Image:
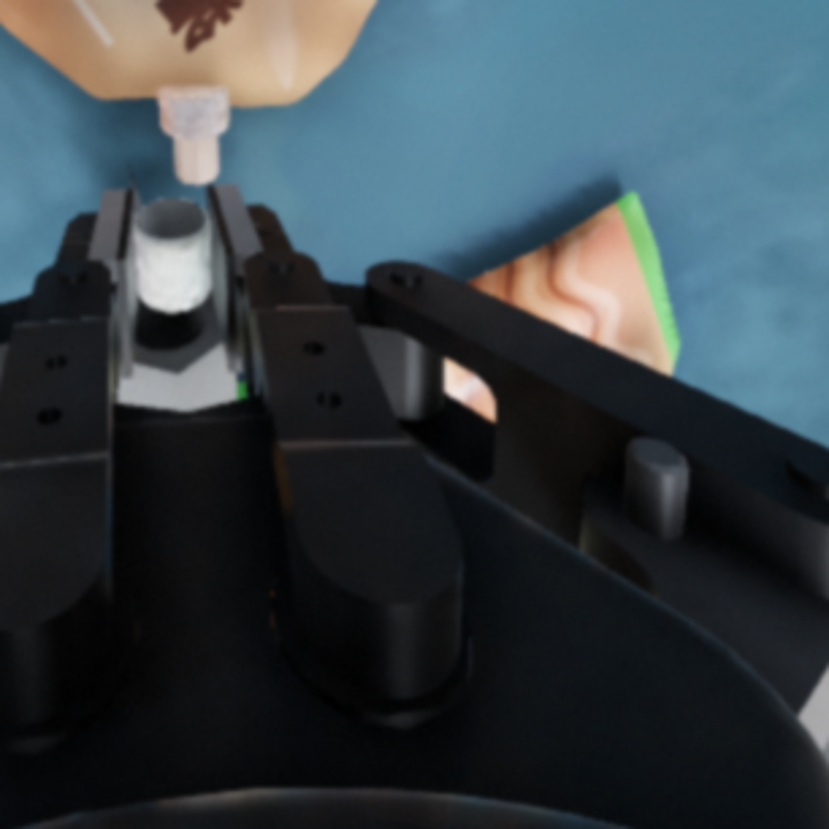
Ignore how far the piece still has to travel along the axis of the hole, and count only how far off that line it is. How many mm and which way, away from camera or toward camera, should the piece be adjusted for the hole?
1.7 mm toward the camera.
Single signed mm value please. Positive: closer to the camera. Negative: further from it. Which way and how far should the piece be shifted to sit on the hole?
1.7
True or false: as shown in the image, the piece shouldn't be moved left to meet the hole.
False
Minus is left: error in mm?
2.4 mm
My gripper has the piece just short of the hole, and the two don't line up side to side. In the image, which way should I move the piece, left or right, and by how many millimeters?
Left, 2.4 mm
